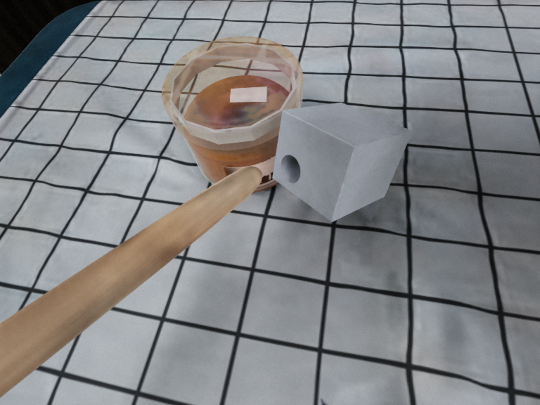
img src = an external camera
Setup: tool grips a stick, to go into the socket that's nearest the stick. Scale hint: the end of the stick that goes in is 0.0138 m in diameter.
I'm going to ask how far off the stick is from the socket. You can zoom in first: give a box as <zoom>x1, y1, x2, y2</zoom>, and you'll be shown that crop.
<zoom>160, 80, 390, 310</zoom>
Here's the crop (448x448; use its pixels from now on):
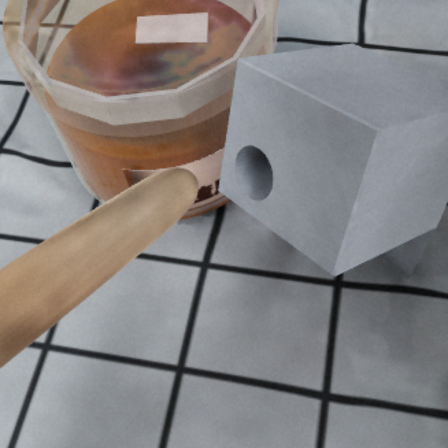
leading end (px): (188, 180)
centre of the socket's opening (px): (253, 173)
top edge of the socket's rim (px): (245, 146)
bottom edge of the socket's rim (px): (260, 200)
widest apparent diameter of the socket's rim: 57 px
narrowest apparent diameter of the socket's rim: 37 px
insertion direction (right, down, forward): [0.78, -0.28, 0.57]
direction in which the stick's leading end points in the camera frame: [0.60, -0.52, 0.61]
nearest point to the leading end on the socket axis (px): (196, 189)
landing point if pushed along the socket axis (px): (245, 164)

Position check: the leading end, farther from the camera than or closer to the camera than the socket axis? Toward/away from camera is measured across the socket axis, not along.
farther

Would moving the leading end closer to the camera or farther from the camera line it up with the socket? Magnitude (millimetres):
2.2 mm closer

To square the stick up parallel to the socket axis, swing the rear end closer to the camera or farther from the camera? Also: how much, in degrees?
7° farther

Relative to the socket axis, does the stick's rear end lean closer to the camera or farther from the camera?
closer

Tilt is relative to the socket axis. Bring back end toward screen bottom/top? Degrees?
Toward screen top, 16°

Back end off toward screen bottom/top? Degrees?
Toward screen bottom, 16°
